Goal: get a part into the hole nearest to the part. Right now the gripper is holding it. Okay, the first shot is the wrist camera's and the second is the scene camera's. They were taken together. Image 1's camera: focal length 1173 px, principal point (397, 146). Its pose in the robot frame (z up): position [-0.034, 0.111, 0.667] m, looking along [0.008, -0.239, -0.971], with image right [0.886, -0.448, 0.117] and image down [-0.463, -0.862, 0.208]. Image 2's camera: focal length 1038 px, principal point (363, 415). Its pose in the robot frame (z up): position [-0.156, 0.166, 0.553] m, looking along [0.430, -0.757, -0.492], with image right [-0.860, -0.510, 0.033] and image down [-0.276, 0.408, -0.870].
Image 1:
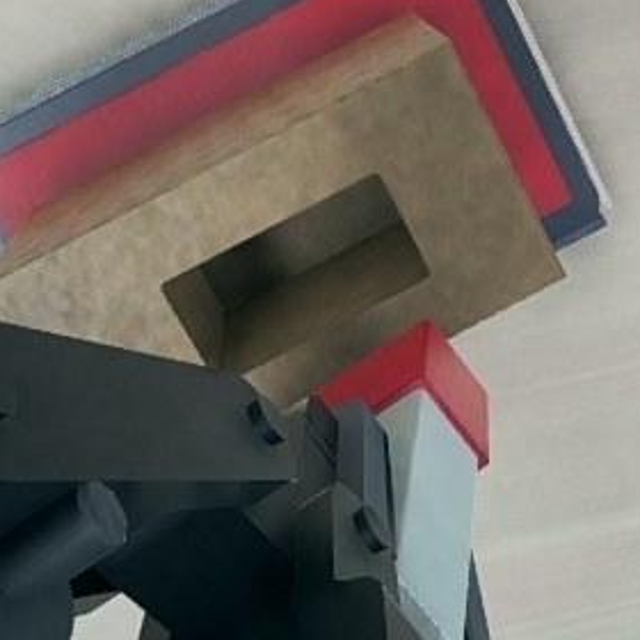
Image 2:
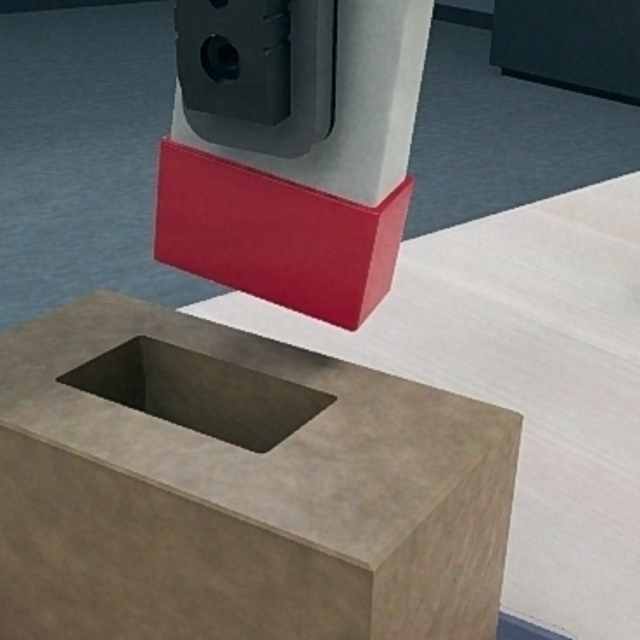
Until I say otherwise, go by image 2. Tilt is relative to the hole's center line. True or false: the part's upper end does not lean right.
false
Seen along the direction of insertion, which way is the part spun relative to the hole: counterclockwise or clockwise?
It's spun counterclockwise.
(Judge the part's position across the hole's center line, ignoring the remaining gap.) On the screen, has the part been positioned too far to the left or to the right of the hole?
It has been positioned too far to the right.
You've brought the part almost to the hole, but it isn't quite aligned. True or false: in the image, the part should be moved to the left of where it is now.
True
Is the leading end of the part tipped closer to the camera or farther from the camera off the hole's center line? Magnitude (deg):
8° farther
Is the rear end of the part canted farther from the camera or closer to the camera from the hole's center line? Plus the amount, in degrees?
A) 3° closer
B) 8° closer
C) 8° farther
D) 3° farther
B
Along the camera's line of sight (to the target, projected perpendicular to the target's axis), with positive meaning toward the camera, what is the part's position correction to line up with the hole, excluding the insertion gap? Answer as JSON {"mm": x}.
{"mm": 19}
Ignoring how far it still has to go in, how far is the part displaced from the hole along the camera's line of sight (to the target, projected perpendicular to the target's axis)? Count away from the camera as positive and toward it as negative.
+19 mm
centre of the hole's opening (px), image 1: (297, 280)
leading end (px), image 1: (367, 416)
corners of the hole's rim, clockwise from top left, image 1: (158, 285), (377, 170), (433, 275), (219, 387)
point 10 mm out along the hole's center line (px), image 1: (299, 299)
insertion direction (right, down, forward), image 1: [-0.12, -0.21, 0.97]
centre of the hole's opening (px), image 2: (195, 388)
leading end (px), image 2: (273, 275)
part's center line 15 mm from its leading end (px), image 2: (283, 196)
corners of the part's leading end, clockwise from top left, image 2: (151, 259), (200, 222), (391, 289), (355, 334)
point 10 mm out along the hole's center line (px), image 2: (192, 332)
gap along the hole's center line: 12 mm
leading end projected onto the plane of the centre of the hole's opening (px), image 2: (273, 338)
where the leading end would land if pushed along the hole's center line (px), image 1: (361, 386)
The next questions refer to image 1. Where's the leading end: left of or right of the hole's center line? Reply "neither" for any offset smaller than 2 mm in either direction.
right
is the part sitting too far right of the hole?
yes
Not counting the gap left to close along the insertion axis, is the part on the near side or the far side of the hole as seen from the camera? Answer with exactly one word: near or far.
far
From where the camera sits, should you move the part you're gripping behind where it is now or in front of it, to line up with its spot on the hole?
In front
